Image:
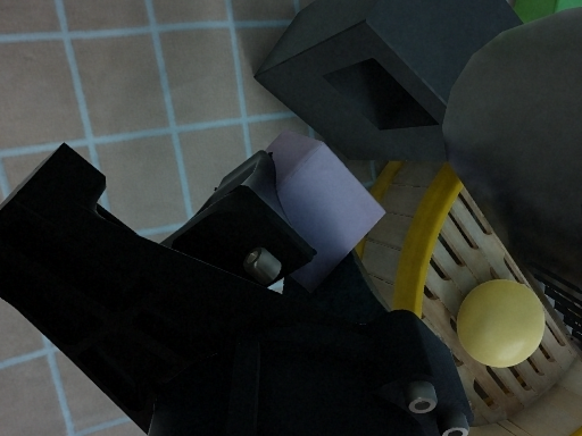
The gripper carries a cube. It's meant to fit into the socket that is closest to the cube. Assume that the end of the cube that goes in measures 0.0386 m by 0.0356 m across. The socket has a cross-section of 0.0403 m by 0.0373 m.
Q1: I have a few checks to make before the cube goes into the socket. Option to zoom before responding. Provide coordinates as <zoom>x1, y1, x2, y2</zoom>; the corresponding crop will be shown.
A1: <zoom>240, 0, 530, 290</zoom>
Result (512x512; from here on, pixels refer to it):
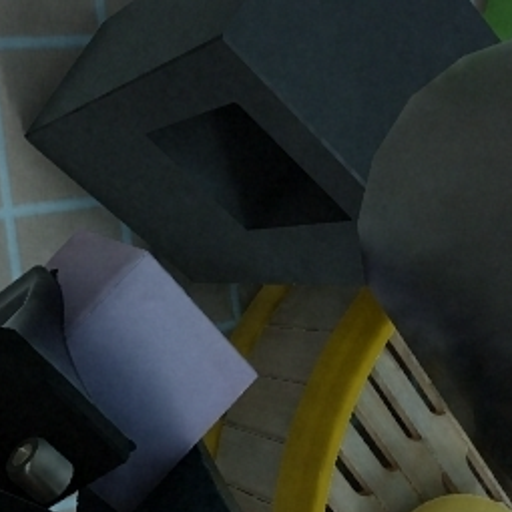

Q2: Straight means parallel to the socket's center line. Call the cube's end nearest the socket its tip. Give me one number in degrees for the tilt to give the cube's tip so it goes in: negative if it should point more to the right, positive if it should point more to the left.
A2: +9.5°

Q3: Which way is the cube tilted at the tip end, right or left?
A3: Right

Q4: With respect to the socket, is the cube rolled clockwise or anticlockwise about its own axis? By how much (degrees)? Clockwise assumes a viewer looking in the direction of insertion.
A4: clockwise, 3.9 degrees

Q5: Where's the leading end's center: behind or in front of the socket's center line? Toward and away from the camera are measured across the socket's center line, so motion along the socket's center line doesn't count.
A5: in front

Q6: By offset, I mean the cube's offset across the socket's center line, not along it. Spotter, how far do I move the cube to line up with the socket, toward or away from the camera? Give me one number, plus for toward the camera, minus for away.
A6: -11 mm

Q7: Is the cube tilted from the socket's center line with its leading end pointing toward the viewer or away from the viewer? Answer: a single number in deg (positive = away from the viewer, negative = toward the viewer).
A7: -4.3

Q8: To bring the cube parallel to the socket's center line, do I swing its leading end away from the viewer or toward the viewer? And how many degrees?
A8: away, 4.3 degrees

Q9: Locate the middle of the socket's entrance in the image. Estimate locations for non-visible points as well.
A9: (241, 174)

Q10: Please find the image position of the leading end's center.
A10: (165, 295)

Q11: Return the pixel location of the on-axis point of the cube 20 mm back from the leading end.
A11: (100, 366)

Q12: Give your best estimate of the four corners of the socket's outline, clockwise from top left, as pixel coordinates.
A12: (143, 134), (235, 101), (354, 220), (246, 230)

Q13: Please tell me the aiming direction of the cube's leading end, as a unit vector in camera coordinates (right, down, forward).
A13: [0.68, -0.74, 0.04]

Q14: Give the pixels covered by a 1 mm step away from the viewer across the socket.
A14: 1.9

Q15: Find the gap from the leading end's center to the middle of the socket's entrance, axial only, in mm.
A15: 36 mm

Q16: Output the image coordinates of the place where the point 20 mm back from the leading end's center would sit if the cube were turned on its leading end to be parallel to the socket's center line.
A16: (113, 375)

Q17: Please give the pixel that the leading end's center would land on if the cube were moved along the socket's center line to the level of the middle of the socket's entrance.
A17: (255, 156)
